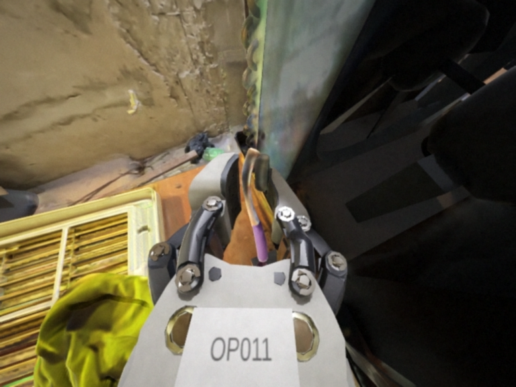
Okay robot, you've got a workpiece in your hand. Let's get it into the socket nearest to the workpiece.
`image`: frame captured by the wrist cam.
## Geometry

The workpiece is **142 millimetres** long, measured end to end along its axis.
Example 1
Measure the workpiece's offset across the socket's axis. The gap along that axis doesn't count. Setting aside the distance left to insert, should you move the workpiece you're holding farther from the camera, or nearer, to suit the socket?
Nearer

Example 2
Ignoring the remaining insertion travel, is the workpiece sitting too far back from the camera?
Yes.

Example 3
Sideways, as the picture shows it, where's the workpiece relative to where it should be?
Too far right

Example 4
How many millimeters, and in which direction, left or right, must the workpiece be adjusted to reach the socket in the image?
2.6 mm, left
